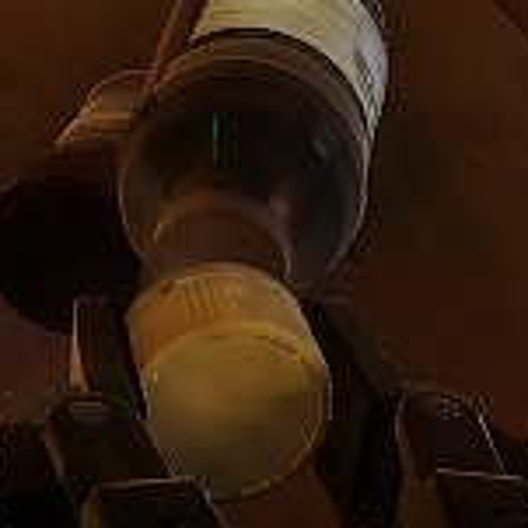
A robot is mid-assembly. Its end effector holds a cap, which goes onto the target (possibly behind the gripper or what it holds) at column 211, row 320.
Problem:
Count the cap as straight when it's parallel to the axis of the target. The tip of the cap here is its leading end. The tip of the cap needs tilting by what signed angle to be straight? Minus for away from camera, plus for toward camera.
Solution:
+6°

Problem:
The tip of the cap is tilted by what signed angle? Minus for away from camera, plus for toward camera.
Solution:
-6°

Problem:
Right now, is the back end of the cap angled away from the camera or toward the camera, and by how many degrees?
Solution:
Toward the camera, 6 degrees

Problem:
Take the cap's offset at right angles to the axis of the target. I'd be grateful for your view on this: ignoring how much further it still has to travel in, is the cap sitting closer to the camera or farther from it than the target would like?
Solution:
farther

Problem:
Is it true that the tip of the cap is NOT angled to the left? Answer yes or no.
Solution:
no

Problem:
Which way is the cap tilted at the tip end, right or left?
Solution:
Left

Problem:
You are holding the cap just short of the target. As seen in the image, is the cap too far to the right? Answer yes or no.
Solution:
Yes
